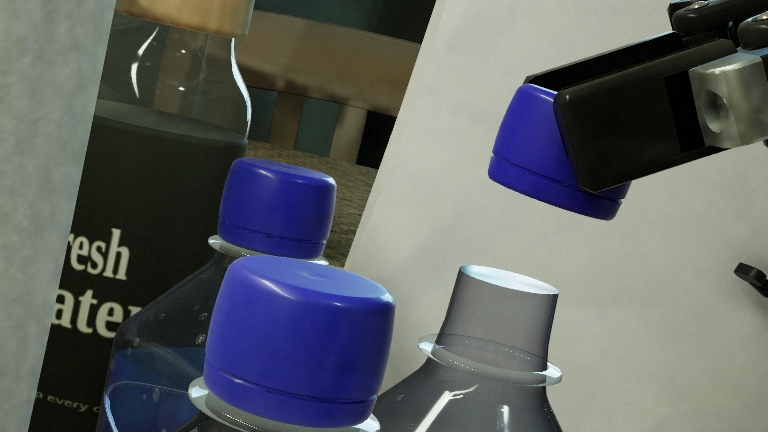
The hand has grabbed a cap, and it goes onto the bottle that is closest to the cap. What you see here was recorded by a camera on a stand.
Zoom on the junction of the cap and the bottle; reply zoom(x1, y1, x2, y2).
zoom(390, 100, 650, 360)
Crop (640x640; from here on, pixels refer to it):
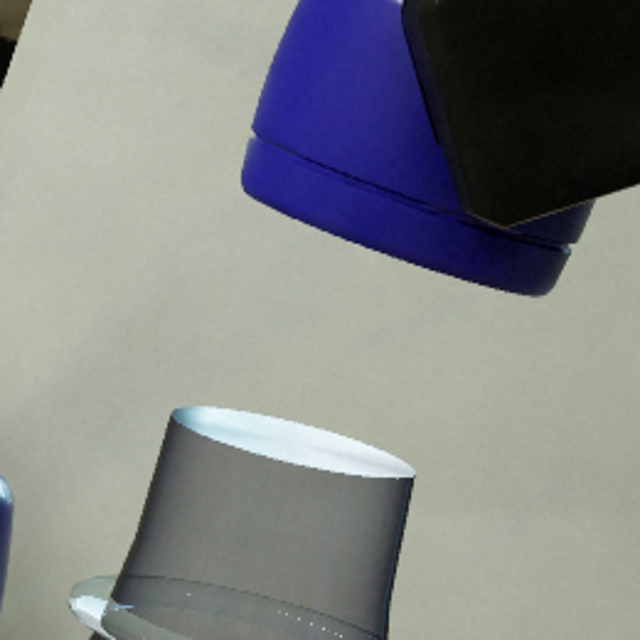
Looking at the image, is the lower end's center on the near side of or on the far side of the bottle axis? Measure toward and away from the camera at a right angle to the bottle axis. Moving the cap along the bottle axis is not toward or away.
near side
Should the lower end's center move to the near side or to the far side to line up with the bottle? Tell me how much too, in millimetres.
far side, 7 mm
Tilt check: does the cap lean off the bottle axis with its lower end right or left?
left
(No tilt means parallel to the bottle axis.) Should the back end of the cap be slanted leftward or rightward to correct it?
It should be slanted leftward.
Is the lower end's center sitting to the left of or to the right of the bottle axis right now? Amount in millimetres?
right, 4 mm
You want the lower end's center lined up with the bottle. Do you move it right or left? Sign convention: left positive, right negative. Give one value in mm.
4
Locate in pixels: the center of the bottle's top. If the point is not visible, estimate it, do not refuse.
[293, 441]
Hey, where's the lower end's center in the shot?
[392, 241]
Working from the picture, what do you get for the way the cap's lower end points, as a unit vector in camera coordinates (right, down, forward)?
[-0.32, 0.94, 0.14]
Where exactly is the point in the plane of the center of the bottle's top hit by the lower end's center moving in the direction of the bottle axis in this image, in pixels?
[338, 464]
